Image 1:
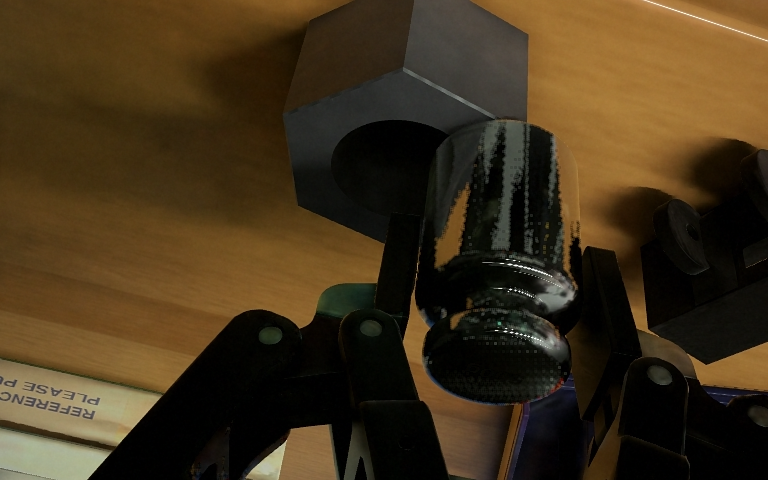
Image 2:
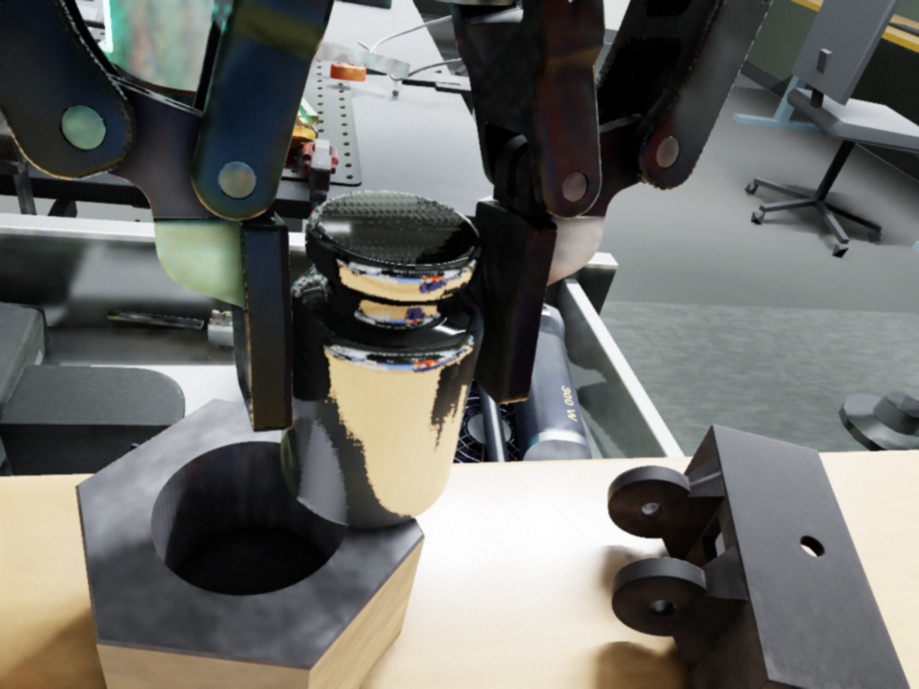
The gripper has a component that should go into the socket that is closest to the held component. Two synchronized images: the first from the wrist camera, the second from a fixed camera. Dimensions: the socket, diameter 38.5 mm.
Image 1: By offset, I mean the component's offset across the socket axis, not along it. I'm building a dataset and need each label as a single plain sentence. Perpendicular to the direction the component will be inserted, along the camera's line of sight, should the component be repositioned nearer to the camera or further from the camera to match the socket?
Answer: It should be repositioned further from the camera.

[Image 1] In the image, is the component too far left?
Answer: No

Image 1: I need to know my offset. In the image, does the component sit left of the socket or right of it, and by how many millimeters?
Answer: Right of it, 26 mm

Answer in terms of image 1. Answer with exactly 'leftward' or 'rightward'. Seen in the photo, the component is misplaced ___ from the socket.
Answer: rightward

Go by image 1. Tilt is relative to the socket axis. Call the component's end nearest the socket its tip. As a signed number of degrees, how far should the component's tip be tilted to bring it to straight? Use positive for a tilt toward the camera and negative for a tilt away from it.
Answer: +2°
